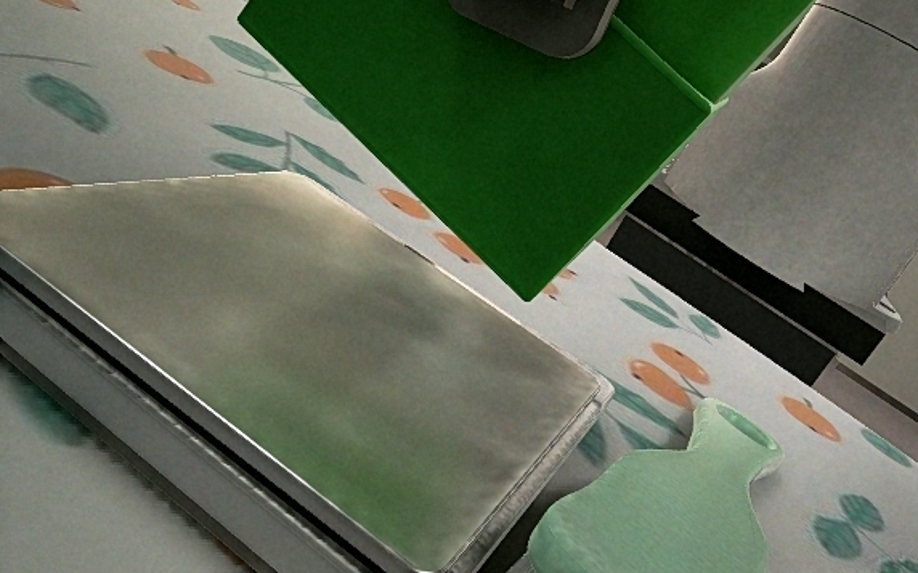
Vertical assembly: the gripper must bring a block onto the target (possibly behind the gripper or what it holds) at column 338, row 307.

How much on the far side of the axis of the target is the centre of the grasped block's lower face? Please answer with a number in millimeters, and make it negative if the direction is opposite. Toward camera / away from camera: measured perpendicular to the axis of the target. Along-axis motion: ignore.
-2
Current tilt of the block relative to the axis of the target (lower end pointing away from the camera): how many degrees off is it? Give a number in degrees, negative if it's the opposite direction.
4
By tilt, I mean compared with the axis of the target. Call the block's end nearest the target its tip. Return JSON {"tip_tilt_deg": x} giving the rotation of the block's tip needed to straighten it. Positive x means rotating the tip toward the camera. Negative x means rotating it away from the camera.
{"tip_tilt_deg": 4}
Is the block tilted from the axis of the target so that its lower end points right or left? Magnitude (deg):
12° left
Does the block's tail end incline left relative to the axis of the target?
No
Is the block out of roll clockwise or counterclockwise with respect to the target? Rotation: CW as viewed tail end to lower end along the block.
Counterclockwise
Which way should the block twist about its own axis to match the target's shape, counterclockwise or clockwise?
Clockwise
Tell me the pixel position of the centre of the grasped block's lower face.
(449, 144)
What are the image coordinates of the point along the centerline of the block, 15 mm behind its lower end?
(500, 83)
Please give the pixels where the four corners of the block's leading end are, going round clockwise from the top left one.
(232, 19), (398, 38), (601, 233), (526, 305)
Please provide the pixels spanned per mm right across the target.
5.0
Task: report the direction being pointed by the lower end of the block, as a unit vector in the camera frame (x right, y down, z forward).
[-0.64, 0.69, 0.33]
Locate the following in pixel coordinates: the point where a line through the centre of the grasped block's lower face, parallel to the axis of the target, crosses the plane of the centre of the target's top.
(357, 320)
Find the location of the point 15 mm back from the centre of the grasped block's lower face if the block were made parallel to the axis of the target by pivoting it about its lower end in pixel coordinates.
(487, 72)
